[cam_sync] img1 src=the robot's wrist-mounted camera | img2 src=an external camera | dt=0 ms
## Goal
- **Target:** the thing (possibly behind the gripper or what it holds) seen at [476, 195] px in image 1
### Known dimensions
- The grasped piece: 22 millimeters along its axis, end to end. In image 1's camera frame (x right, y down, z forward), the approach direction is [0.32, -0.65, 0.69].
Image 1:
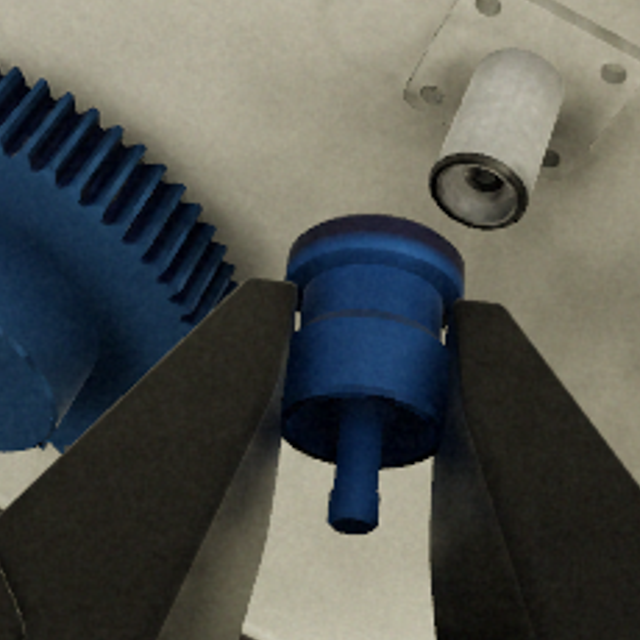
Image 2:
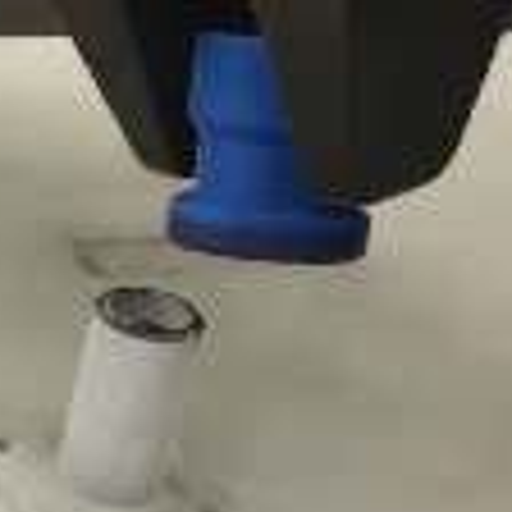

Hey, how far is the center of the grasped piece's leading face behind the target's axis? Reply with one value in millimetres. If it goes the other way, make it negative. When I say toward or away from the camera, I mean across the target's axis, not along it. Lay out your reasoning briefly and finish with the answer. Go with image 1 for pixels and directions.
Image 1: leading end at [377, 262], target at [476, 195]
Image 2: leading end at [263, 249], target at [150, 310]
Let g be the gap along the axis, d the offset away from image 1's camera, and s the offset to the right in image 1
s ≈ -5.4 mm
In image 1 it looks 8.0 mm out along the axis: 0.72 g + 0.69 d + 0.03 s = 8.0
In image 2 it looks 6.9 mm across the axis (right is positive): 0.75 d - 0.66 s = 6.9
Solving: g = 7.1 mm, d = 4.4 mm
Answer: 4.4

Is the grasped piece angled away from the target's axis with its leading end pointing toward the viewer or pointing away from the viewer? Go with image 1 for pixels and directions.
toward

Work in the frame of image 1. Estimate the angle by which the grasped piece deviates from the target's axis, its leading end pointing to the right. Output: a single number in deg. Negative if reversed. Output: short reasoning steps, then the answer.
Leading end at [377, 262]
20 mm back along its center line: [354, 497]
If it were straight, that would be at [286, 466]
The difference has a component of 75.1 px to the right
At about 14.25 px/mm, that's 75.1 / 14.25 = 5.3 mm
Its rear end leans asin(5.3 / 20) = 15° that way, so its leading end points to the left
Answer: -15

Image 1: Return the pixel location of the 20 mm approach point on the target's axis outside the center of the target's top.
[402, 385]

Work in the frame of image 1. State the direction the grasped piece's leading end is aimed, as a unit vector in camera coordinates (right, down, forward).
[0.08, -0.78, 0.62]

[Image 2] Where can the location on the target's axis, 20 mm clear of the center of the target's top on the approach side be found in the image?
[213, 53]

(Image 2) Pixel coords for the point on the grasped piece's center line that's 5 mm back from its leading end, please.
[273, 179]

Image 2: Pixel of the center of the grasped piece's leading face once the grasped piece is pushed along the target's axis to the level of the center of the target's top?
[240, 335]

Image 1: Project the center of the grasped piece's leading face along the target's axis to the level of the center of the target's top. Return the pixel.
[402, 204]

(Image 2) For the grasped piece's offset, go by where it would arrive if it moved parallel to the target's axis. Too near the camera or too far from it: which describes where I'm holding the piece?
Too near the camera.

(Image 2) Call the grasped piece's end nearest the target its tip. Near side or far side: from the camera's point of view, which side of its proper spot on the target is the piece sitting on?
Near side
